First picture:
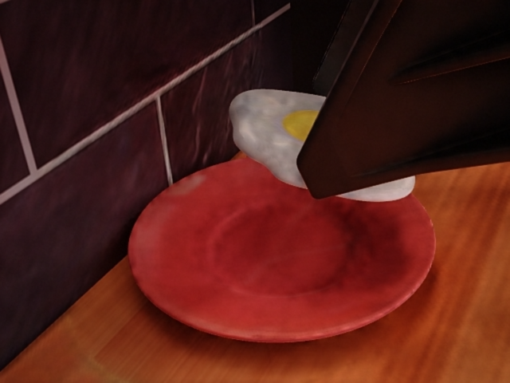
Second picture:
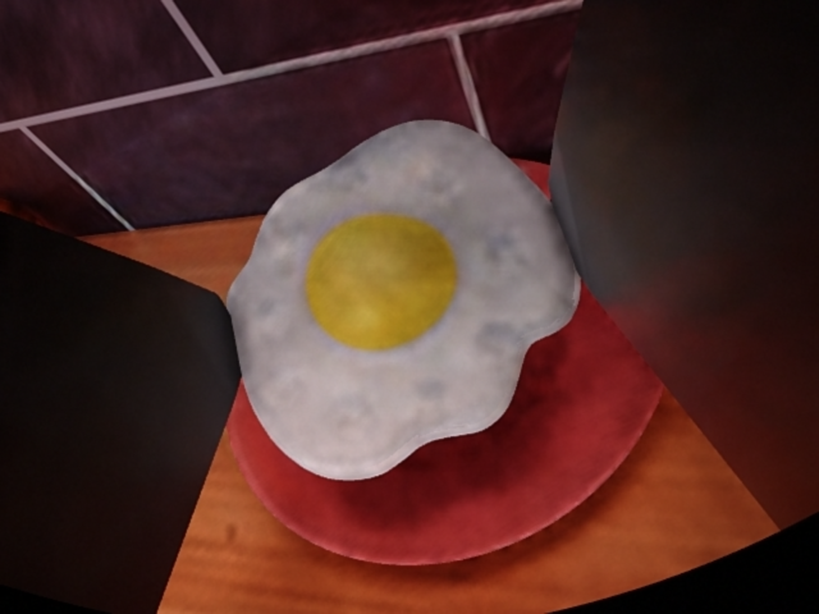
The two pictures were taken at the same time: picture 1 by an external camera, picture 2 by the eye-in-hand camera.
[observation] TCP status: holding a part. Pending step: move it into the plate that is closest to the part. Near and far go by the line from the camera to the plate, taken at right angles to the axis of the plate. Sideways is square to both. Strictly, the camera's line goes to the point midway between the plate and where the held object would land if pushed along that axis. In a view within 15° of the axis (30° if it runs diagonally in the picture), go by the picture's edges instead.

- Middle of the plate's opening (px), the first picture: (281, 226)
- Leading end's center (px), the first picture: (316, 148)
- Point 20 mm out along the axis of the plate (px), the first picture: (279, 172)
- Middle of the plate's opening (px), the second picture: (432, 324)
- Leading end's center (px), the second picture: (392, 291)
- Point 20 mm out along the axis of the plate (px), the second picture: (399, 269)
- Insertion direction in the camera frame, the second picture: [0.33, 0.53, 0.78]
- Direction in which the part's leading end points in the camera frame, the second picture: [0.21, 0.31, 0.93]
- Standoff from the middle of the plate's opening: 28 mm
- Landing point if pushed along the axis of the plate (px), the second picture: (442, 370)
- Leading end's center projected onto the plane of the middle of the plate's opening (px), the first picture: (317, 228)
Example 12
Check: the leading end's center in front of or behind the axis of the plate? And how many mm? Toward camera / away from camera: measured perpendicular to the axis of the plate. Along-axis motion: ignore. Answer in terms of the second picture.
In front, 11 mm
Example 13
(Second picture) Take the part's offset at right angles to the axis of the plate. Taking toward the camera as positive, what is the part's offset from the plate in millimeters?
11 mm
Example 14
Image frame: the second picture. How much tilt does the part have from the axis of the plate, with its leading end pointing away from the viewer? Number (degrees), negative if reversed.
17
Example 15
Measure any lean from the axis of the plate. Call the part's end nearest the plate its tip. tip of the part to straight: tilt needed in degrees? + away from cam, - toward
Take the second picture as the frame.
-17°
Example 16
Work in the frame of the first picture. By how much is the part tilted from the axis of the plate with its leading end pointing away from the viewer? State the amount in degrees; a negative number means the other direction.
-1
